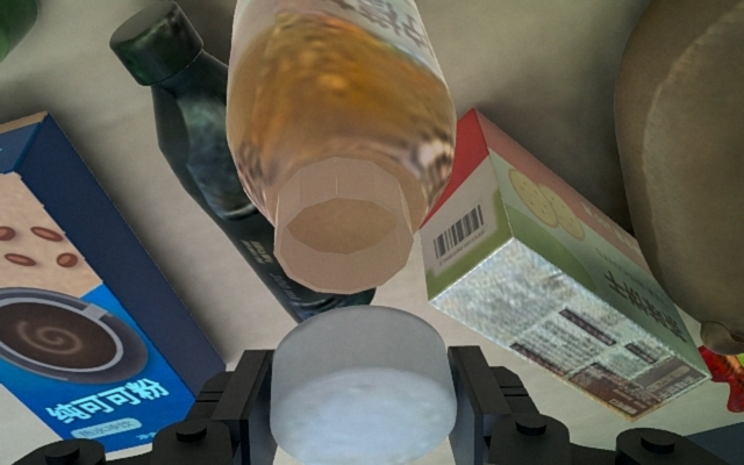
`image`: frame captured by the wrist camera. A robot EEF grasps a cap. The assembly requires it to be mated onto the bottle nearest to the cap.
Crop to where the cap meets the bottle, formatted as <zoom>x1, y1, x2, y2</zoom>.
<zoom>170, 45, 590, 465</zoom>
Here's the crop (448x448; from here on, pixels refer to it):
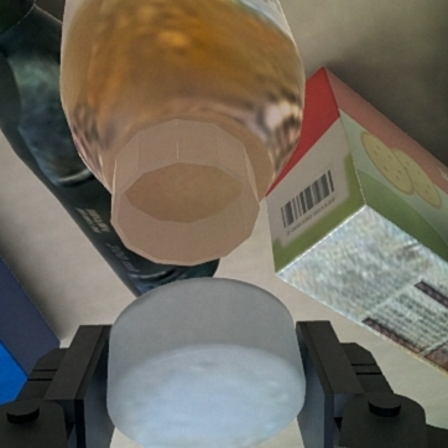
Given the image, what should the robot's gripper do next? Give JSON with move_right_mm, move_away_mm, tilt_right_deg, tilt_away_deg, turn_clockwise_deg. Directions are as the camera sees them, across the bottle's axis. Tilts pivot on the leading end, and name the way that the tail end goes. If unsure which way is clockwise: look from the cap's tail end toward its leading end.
{"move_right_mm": -2.2, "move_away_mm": -12.5, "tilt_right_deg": -1, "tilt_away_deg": 0, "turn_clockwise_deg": 0}
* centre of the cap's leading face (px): [202, 337]
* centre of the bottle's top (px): [185, 215]
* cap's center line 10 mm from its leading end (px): [205, 378]
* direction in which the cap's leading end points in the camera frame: [-0.08, -0.67, 0.74]
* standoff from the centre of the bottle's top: 24.3 mm
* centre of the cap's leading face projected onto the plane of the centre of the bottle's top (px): [197, 254]
